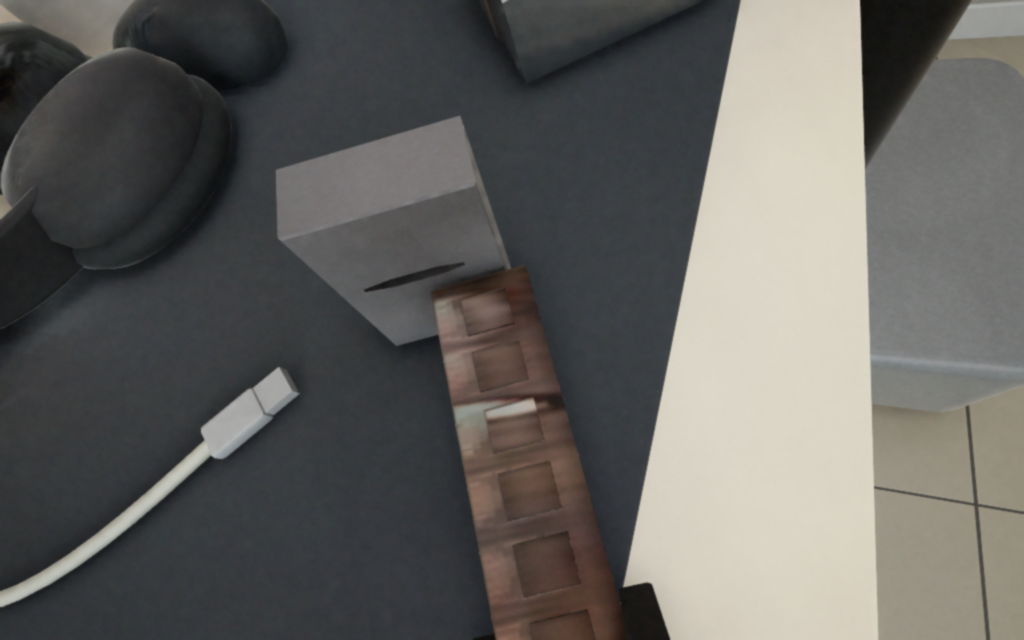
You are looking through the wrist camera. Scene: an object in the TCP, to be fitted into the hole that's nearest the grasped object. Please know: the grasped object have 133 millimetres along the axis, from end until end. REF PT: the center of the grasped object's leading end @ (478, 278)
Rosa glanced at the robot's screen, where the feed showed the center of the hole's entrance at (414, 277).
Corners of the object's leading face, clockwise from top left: (430, 291), (525, 264), (526, 266), (431, 293)
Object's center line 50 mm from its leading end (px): (519, 455)
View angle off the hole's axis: 59 degrees
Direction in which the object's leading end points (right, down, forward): [-0.23, -0.89, 0.39]
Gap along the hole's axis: 0.0017 m
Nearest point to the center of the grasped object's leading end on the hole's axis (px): (414, 282)
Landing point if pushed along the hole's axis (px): (476, 273)
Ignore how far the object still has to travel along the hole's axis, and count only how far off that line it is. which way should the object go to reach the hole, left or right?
left
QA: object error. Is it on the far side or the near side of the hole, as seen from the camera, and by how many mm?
Far side, 3.9 mm
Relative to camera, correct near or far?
Near
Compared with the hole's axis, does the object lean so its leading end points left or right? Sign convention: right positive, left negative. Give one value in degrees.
-1
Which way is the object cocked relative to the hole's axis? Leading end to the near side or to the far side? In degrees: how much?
Near side, 1 degree
